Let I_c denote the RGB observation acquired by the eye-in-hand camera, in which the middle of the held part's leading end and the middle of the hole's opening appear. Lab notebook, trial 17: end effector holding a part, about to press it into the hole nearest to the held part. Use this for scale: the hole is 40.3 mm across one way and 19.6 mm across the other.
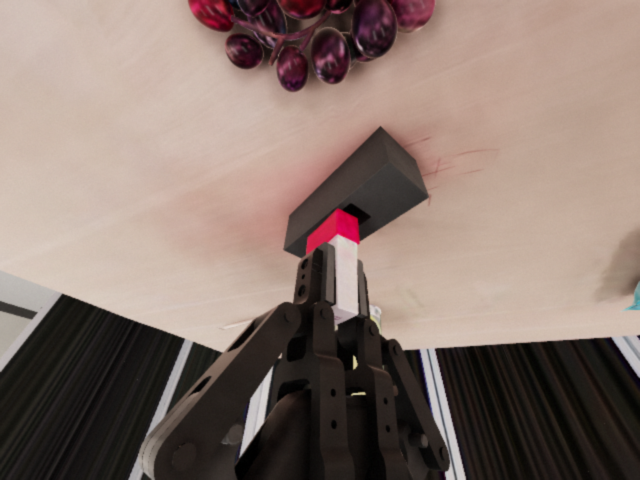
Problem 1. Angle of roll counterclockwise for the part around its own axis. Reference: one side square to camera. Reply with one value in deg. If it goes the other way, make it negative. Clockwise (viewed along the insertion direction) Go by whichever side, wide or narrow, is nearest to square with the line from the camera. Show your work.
Across its leading end, its midline runs from [321, 223] to [341, 233]
Square to the camera, that would run from [319, 228] to [343, 228]
So it's rolled about 35° clockwise
=> -35
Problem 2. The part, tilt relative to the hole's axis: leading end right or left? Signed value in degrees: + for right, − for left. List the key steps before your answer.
Leading end at [331, 228]
10 mm back along its center line: [331, 239]
If it were straight, that would be at [331, 239]
The difference has a component of 0.0 px left
At about 1.47 px/mm, that's 0.0 / 1.47 = 0.0 mm
Its back end leans asin(0.0 / 10) = 0° that way
=> 0
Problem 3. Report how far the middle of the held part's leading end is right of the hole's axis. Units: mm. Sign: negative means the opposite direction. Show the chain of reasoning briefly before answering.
Leading end at [331, 228], hole at [340, 225]
Gap along the axis ≈ 3.1 mm
Pushed straight in, it lands at [331, 225]
Its miss has a component of 9.4 px left
Scale that way ≈ 1.41 px/mm
Offset = 9.4 / 1.41 = 6.7 mm
=> -6.7
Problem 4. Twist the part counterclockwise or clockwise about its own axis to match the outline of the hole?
clockwise
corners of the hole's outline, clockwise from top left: [312, 233], [351, 202], [371, 216], [332, 244]
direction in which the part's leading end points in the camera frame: [0.05, -0.79, 0.61]
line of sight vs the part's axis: 49 degrees
